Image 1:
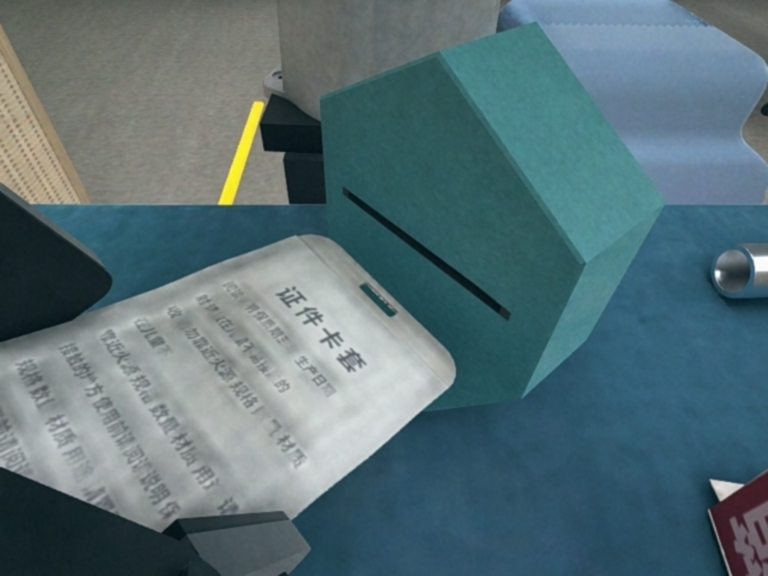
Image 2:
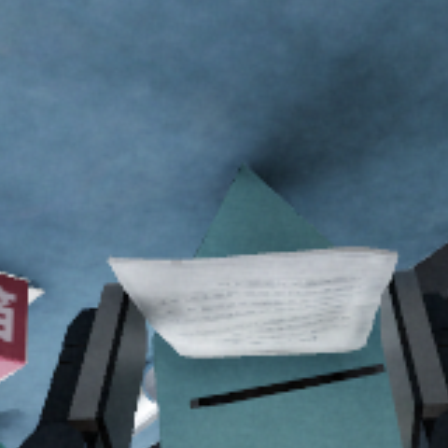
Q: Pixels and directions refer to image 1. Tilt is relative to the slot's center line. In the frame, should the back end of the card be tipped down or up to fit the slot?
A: down

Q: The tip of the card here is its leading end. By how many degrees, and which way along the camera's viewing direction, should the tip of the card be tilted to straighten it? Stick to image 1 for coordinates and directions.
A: 12° toward the camera

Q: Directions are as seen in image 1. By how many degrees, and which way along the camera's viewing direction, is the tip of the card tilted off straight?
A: 12° away from the camera

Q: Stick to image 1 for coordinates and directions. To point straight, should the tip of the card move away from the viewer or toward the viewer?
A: toward

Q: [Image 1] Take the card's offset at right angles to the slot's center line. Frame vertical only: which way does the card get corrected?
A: Toward the top

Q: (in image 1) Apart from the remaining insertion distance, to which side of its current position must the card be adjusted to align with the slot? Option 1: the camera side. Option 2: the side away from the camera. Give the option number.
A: 1

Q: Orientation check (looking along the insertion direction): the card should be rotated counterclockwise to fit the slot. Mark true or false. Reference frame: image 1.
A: True

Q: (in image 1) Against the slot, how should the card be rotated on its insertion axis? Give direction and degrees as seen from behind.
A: Anticlockwise 9°
